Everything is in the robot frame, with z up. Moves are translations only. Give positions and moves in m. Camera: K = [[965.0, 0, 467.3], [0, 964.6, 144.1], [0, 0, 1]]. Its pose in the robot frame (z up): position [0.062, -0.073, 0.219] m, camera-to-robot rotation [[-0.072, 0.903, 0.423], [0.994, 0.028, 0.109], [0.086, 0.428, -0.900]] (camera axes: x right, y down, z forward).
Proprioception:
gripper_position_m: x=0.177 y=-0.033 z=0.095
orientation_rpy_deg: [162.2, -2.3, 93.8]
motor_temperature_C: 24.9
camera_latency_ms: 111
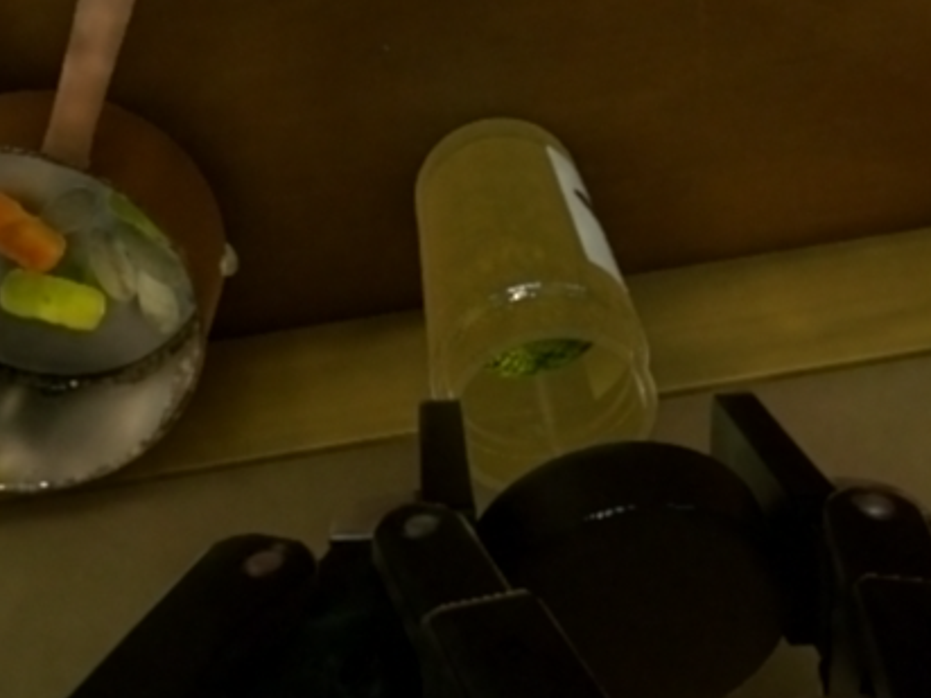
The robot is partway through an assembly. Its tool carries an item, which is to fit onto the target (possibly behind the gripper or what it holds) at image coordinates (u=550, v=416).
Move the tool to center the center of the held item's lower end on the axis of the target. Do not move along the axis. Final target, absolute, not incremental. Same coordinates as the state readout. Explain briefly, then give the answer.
Now at x=0.177 y=-0.033 z=0.095
Move by x=0.004 y=-0.003 z=0.000
x: 0.177 + 0.004 = 0.181
y: -0.033 - 0.003 = -0.036
z: 0.095 + 0.000 = 0.095
Final answer: x=0.181 y=-0.036 z=0.095
